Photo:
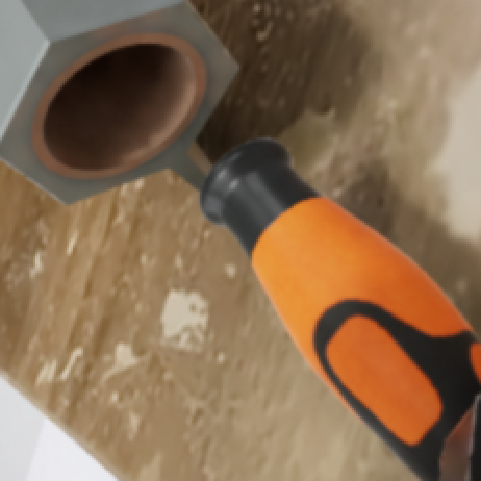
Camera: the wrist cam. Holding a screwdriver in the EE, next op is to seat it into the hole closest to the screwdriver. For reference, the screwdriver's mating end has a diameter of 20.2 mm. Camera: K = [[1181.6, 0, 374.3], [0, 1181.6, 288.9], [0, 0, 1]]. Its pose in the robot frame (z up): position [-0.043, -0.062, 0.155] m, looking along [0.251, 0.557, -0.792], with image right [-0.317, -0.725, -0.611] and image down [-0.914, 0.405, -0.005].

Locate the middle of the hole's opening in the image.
(121, 109)
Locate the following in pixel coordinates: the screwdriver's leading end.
(237, 172)
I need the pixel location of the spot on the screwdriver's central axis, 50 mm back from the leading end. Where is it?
(454, 417)
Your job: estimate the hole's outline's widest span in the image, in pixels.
167 px
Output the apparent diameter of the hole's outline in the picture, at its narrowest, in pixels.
107 px
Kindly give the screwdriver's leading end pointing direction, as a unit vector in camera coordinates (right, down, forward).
[-0.61, -0.68, 0.40]
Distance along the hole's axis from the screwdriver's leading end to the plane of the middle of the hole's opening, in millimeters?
7.1 mm
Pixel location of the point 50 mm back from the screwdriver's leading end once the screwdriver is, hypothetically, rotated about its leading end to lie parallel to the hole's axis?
(426, 436)
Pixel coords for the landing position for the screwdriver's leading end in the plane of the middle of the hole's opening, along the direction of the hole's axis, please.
(214, 140)
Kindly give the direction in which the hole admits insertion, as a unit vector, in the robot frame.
[0.94, 0.33, 0.00]
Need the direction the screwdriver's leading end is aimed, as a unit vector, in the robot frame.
[0.92, 0.39, 0.06]
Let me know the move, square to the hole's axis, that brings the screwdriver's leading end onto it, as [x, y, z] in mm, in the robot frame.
[1.0, -2.8, 19.7]
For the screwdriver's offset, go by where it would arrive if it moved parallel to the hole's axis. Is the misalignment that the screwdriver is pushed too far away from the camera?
Yes
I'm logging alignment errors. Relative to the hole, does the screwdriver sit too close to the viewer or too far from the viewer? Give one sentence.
It sits too far from the viewer.
